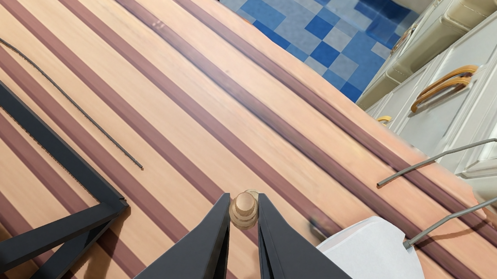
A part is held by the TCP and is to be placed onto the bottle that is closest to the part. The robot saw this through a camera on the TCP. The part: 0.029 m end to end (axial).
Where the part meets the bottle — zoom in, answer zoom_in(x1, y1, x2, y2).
zoom_in(190, 170, 290, 270)
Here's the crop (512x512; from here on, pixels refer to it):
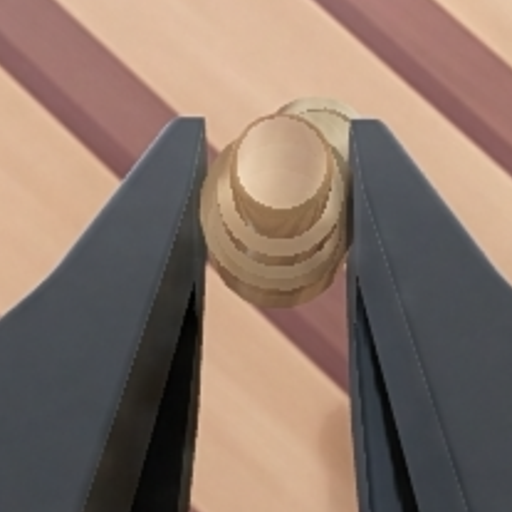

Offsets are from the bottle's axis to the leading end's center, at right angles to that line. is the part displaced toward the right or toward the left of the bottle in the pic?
toward the left

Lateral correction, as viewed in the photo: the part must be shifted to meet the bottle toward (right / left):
Right

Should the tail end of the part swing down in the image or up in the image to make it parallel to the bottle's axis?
Down

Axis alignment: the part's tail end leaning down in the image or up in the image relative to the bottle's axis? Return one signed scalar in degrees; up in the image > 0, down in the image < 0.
13.3

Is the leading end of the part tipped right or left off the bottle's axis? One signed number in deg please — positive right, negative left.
0.2

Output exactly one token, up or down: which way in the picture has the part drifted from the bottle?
down
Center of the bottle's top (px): (321, 159)
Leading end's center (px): (278, 231)
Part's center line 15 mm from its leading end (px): (279, 200)
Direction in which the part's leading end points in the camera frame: [-0.02, 0.47, 0.88]
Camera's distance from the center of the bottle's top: 12.8 cm
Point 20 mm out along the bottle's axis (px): (331, 160)
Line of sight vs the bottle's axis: 2.6°
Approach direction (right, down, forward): [-0.03, 0.25, 0.97]
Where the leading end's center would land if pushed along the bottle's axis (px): (277, 227)
